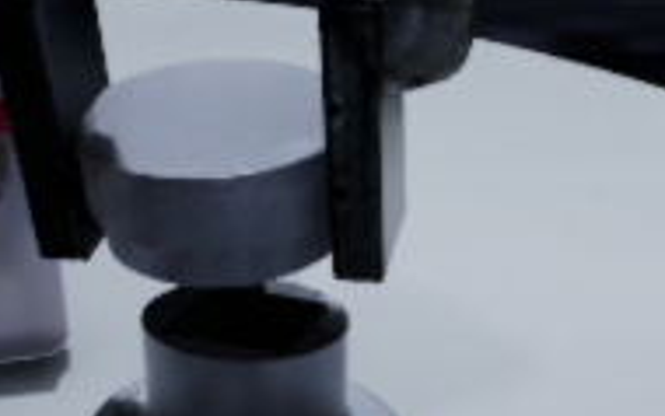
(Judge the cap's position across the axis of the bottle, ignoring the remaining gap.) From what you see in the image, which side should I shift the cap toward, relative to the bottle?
The right
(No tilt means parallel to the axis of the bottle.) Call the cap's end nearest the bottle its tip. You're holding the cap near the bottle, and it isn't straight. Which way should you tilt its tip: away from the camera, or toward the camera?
toward
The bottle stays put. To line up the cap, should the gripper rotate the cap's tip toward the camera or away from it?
Rotate the tip 7.8° toward the camera.
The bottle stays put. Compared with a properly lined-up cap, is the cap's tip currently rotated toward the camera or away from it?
The tip is rotated 7.8° away from the camera.
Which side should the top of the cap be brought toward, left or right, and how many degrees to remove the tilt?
Right, 5.2°
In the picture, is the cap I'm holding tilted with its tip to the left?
No
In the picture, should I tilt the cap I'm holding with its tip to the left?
Yes
